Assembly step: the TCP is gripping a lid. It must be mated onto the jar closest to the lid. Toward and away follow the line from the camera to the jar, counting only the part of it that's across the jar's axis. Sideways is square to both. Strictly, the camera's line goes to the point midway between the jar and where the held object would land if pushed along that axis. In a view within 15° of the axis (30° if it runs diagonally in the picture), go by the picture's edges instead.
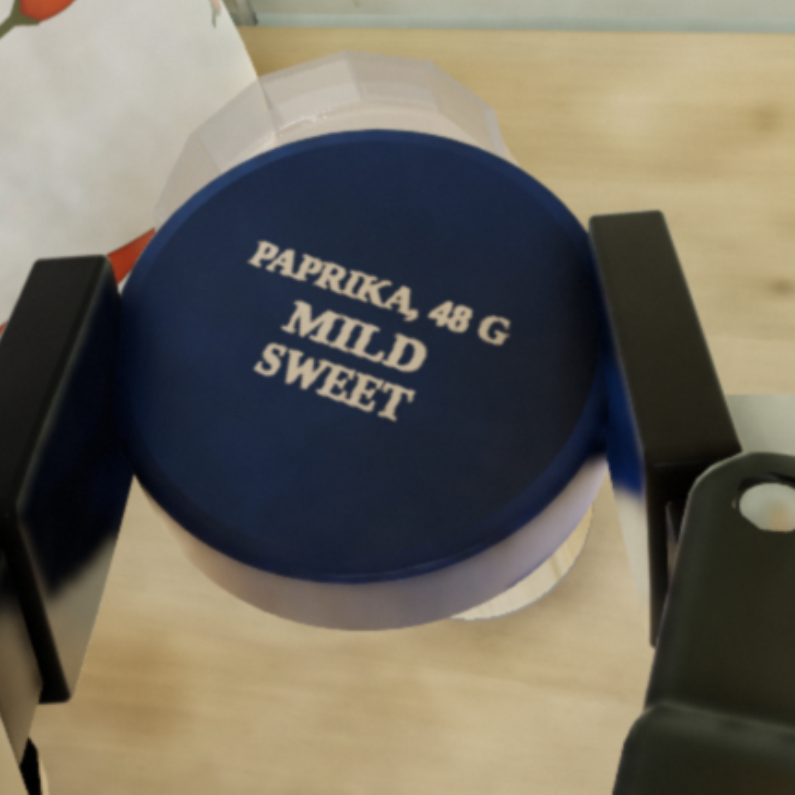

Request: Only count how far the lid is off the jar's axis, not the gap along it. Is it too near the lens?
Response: Yes
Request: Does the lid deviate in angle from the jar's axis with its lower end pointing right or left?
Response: Left
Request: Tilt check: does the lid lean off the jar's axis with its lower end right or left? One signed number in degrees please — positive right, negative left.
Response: -7
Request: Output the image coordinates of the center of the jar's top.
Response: (329, 196)
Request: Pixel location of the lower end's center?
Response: (373, 390)
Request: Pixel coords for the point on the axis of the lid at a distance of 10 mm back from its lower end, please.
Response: (361, 344)
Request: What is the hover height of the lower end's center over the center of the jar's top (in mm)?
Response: 4.6 mm
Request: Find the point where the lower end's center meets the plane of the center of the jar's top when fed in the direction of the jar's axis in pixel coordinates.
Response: (384, 409)
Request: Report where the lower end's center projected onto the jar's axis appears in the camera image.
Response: (318, 175)
